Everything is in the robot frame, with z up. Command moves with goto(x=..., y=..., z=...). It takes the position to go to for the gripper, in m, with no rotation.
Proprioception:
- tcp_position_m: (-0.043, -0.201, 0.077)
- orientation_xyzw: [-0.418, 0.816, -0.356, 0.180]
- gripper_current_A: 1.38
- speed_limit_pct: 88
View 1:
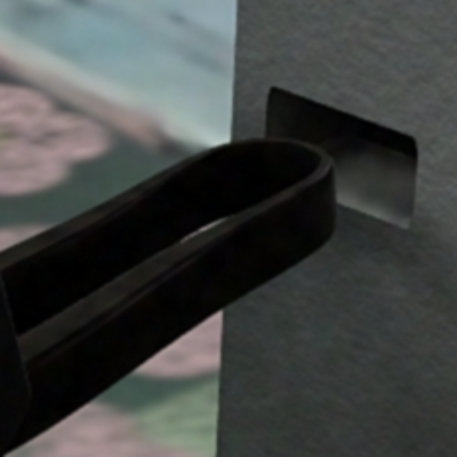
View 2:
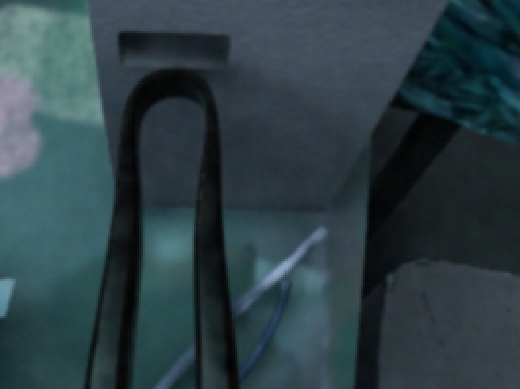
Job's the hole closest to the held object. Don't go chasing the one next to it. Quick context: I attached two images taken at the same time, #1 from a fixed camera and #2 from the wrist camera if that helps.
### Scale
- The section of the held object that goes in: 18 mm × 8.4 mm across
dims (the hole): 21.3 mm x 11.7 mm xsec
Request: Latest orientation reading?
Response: [-0.418, 0.816, -0.356, 0.180]

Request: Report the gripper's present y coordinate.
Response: -0.201 m
